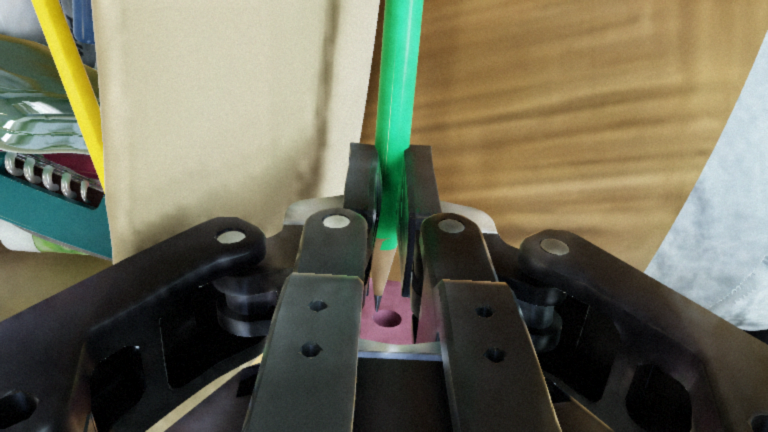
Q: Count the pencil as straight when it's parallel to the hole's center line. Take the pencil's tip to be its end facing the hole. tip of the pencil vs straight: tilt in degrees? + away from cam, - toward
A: -4°

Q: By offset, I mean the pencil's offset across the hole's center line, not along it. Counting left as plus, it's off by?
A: 3.1 mm
